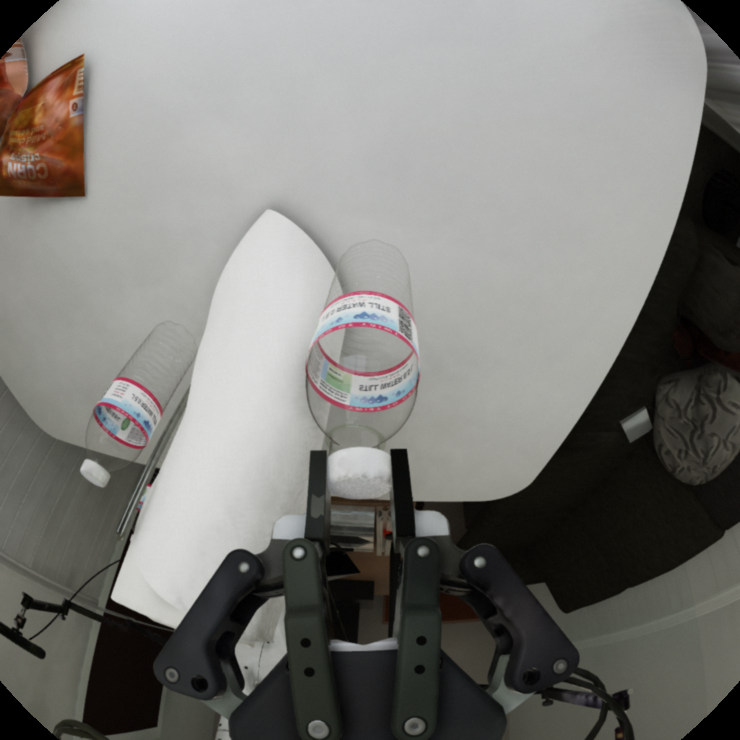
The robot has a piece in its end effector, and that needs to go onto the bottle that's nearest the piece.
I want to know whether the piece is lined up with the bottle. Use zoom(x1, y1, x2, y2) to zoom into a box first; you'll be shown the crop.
zoom(310, 400, 430, 520)
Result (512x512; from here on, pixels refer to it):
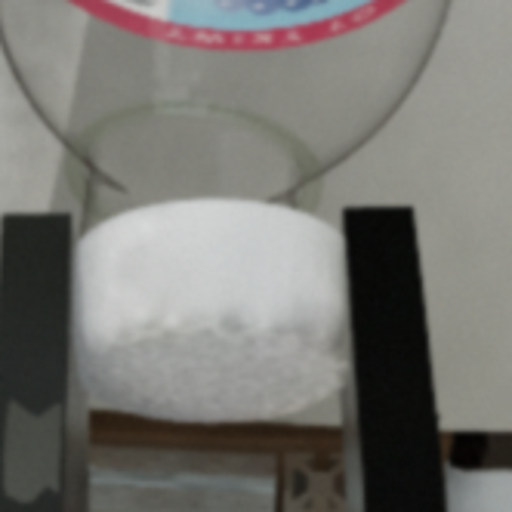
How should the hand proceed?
Swing the piece's tail end 5° left and 5° toward the camera, pivoting on its leading end. Shift the piece 2.8 mm left and 7.0 mm away from the camera. Then push it straight on.
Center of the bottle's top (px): x=184, y=263
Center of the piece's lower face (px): x=212, y=267
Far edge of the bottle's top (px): x=180, y=316
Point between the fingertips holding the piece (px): x=212, y=268
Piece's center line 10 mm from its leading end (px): x=214, y=360
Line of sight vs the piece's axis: 63°
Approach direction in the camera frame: [0.05, -0.67, 0.74]
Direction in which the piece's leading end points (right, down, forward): [-0.03, -0.74, 0.68]
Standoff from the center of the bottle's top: 4.4 mm
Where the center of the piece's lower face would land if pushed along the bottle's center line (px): x=216, y=229
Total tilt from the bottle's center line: 7°
